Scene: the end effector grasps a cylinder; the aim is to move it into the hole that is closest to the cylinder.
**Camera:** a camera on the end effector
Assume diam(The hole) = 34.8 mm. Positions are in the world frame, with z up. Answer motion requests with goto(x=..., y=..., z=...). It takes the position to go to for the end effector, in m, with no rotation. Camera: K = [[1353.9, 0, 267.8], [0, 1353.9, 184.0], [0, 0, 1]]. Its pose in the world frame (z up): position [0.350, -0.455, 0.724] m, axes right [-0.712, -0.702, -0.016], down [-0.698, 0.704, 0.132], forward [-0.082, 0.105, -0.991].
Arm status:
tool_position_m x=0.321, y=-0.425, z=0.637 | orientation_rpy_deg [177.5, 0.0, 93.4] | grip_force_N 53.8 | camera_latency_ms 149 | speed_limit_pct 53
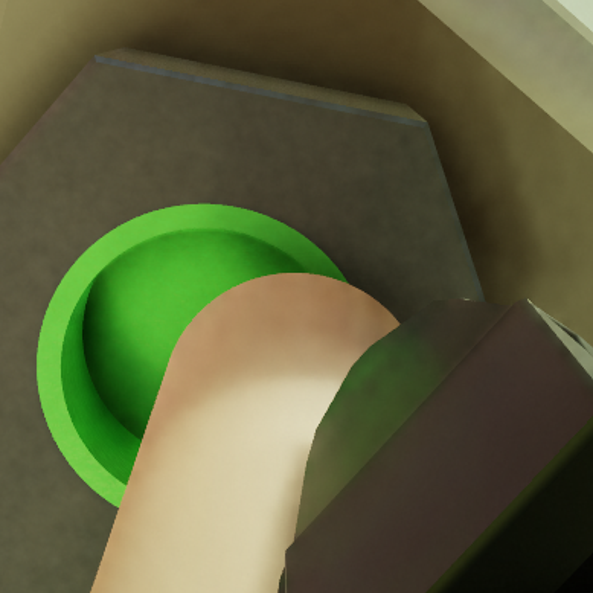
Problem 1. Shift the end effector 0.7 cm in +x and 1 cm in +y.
goto(x=0.328, y=-0.415, z=0.637)
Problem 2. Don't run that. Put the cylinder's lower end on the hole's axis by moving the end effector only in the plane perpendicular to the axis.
goto(x=0.329, y=-0.417, z=0.637)
